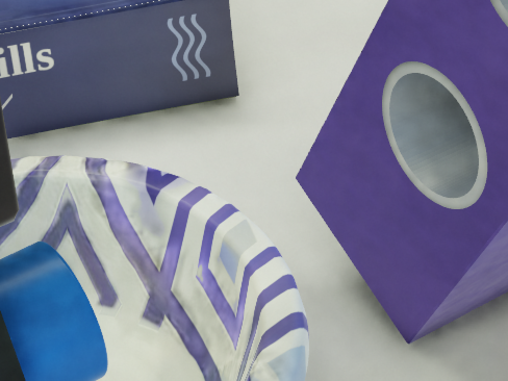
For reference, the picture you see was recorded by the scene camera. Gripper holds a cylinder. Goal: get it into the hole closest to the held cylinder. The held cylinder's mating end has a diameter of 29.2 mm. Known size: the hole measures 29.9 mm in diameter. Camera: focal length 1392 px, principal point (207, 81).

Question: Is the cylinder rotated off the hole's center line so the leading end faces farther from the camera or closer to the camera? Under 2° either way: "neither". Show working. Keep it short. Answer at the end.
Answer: Leading end at (71, 308)
10 mm back along its center line: (26, 331)
If it were straight, that would be at (25, 328)
The difference has a component of 0.9 px farther from the camera
At about 1.47 px/mm, that's 0.9 / 1.47 = 0.6 mm
Its back end leans asin(0.6 / 10) = 3° that way, so its leading end points closer to the camera
=> Closer

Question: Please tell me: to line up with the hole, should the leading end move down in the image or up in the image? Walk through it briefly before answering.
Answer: Leading end at (71, 308), hole at (432, 135)
Gap along the axis ≈ 93.0 mm
Pushed straight in, it lands at (435, 144)
Its miss has a component of 8.9 px down in the image
Scale that way ≈ 4.49 px/mm
Offset = 8.9 / 4.49 = 2.0 mm
=> Up

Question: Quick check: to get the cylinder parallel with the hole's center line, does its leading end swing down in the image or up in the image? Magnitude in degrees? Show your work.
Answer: Leading end at (71, 308)
10 mm back along its center line: (26, 331)
If it were straight, that would be at (25, 328)
The difference has a component of 2.4 px down in the image
At about 5.27 px/mm, that's 2.4 / 5.27 = 0.5 mm
Its back end leans asin(0.5 / 10) = 3° that way, so its leading end points up in the image
=> 3° down

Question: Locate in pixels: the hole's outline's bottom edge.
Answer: (460, 196)

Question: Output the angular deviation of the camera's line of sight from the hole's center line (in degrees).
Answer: 56

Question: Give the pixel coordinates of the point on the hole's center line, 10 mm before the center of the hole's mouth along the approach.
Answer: (398, 151)

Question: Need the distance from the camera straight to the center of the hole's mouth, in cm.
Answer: 31.6 cm

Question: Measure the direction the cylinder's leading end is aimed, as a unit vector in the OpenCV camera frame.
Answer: [0.84, -0.38, 0.40]
